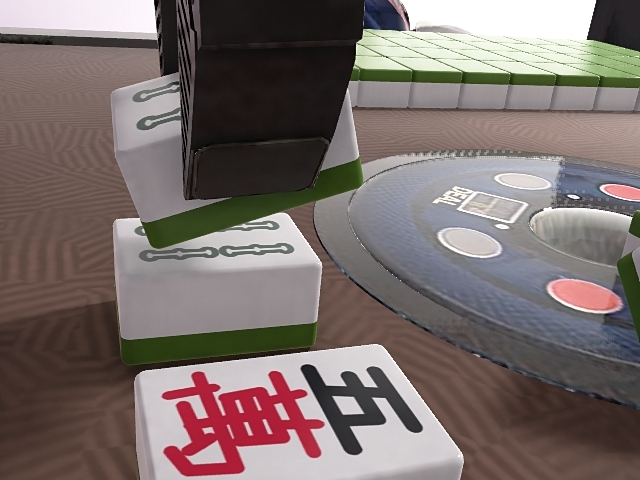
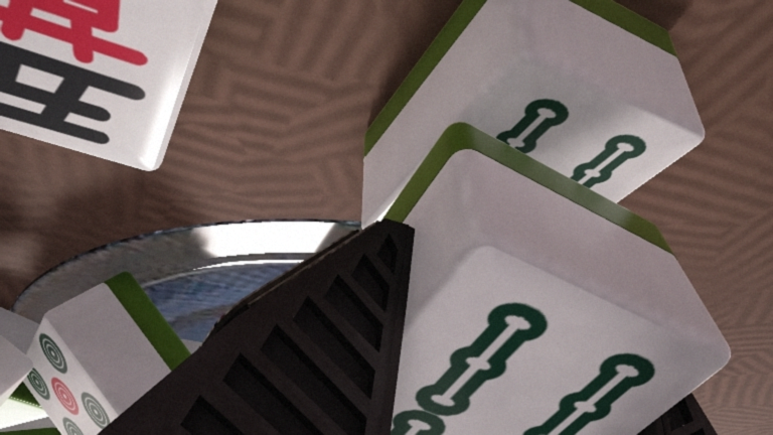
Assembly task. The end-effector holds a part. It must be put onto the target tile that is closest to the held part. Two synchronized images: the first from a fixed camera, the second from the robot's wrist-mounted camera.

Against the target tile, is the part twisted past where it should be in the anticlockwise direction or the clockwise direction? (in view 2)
clockwise

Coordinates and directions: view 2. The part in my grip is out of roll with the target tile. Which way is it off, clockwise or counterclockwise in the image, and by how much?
Clockwise, by 2°.

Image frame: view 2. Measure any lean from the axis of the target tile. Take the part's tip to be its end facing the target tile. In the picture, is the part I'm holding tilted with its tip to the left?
Yes

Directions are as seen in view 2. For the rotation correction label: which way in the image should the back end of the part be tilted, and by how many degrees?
Left, 5°

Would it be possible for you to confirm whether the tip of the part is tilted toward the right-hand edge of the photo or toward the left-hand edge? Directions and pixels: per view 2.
It is tilted toward the left-hand edge.

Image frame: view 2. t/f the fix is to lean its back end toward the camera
false

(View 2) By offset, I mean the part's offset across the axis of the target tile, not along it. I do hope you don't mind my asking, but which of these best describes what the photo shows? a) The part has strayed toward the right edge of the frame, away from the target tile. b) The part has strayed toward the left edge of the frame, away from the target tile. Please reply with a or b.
b

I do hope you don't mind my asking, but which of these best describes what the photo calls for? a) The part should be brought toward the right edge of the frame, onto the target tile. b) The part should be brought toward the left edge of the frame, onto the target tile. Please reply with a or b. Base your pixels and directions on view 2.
a
